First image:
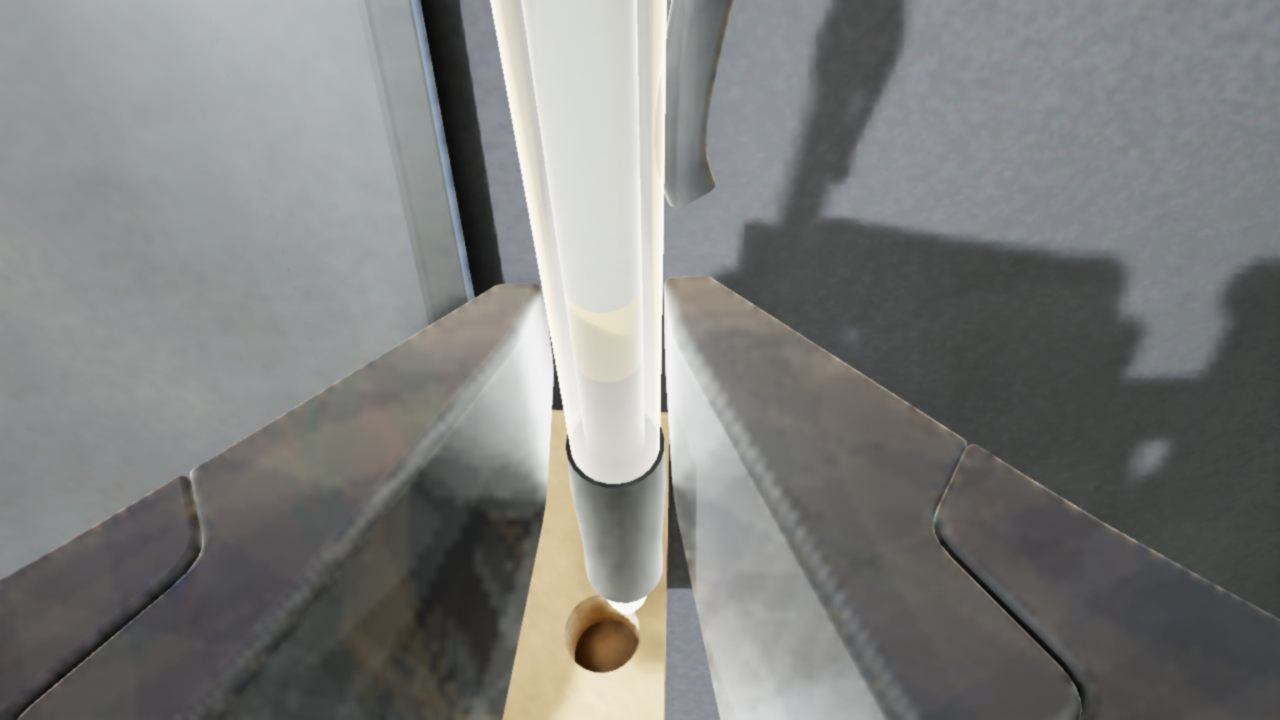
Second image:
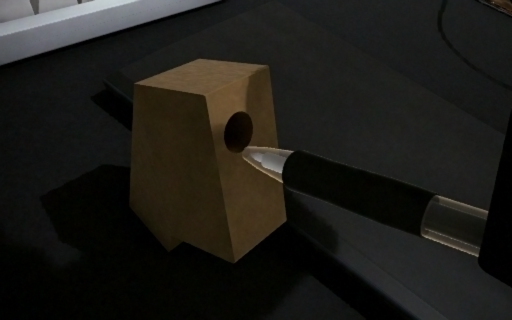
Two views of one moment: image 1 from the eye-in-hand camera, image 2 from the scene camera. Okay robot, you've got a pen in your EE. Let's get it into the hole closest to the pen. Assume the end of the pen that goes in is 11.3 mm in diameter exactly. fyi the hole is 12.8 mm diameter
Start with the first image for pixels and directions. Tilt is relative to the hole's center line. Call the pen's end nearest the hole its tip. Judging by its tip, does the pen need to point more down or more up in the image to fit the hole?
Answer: up

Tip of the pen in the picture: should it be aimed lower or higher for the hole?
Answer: higher

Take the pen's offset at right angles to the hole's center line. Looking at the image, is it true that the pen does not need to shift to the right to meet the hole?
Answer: Yes

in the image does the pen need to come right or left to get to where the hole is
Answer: left

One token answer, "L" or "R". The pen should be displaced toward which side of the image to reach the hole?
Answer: L

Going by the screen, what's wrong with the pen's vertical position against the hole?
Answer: It's high

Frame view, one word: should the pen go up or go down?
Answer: down

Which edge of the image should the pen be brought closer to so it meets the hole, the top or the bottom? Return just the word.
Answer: bottom
